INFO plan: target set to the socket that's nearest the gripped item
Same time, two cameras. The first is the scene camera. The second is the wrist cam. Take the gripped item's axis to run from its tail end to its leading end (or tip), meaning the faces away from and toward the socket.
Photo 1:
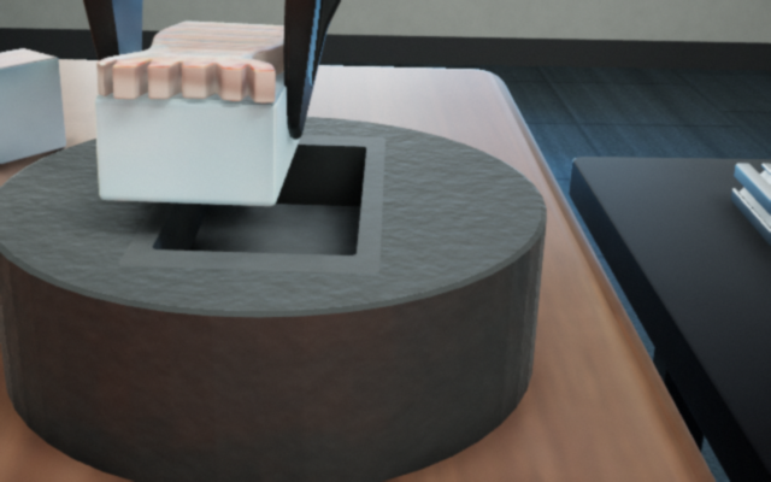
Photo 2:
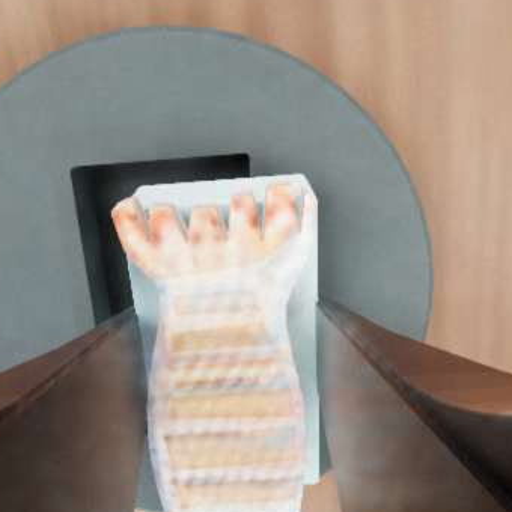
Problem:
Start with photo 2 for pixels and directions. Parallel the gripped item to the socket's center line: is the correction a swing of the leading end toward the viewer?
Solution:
no

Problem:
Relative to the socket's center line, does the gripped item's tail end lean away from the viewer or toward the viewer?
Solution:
away

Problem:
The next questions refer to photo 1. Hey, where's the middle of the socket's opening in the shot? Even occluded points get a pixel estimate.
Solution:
x=273, y=191

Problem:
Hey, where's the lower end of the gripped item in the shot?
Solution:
x=213, y=164

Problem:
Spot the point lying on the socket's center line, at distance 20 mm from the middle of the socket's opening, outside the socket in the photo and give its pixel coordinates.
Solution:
x=272, y=109

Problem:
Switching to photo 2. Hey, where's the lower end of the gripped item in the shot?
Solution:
x=231, y=318

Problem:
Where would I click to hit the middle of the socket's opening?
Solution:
x=175, y=308

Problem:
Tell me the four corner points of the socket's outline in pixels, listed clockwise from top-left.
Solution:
x=69, y=166, x=250, y=152, x=265, y=429, x=113, y=436

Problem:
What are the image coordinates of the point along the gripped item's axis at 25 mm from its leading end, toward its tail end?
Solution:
x=230, y=370

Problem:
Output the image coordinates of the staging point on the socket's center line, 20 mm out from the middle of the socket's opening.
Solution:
x=165, y=339

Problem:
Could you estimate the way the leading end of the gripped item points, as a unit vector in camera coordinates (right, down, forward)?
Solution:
[0.04, -0.42, 0.91]

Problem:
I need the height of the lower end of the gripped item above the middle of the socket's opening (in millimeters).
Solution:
5.6 mm

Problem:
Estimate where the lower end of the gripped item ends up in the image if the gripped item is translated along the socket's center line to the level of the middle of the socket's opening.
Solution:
x=231, y=310

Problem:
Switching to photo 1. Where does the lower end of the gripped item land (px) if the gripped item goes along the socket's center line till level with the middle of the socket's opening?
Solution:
x=213, y=187

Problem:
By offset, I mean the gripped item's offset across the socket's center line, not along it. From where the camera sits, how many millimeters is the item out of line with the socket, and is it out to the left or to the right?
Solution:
13.9 mm, to the left

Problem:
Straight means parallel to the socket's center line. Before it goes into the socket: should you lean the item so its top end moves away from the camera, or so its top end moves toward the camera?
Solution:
toward

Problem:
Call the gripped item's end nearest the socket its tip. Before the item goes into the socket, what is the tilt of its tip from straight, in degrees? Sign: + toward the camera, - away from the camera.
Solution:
+4°
